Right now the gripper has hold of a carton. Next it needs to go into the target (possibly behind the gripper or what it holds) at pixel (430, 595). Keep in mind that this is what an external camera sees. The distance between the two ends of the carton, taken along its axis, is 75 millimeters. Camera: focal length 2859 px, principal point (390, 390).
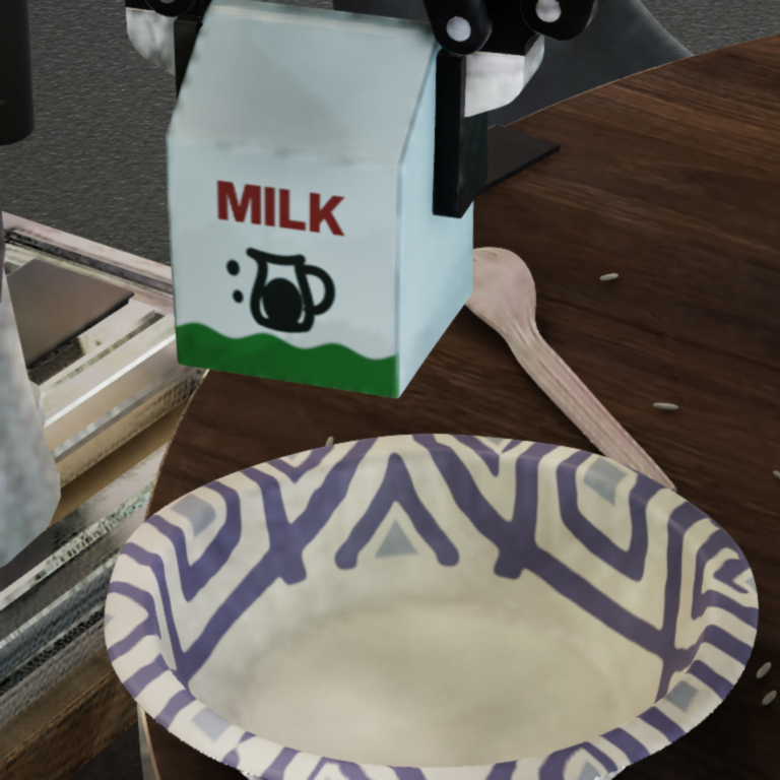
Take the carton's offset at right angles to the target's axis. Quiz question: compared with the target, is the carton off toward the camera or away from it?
Toward it
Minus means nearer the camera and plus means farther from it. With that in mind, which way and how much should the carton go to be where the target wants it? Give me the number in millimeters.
+1.4 mm
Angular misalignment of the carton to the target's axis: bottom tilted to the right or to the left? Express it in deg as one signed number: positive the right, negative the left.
0
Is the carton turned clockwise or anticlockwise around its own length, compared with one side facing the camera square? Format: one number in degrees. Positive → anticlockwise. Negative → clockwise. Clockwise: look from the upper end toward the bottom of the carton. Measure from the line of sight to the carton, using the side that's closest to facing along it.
-21
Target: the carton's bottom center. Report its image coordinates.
(327, 332)
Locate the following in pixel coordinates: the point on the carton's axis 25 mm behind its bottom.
(325, 229)
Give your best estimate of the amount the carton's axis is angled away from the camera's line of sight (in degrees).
62
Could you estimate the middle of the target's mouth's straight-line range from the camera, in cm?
66.2 cm
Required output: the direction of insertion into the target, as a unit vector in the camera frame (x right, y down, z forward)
[0.01, 0.87, 0.50]
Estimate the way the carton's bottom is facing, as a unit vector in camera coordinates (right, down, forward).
[0.00, 0.87, 0.49]
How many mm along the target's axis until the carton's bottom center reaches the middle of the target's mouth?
70.7 mm
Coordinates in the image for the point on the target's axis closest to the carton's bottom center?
(430, 327)
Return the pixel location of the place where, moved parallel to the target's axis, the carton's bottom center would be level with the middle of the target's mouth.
(333, 600)
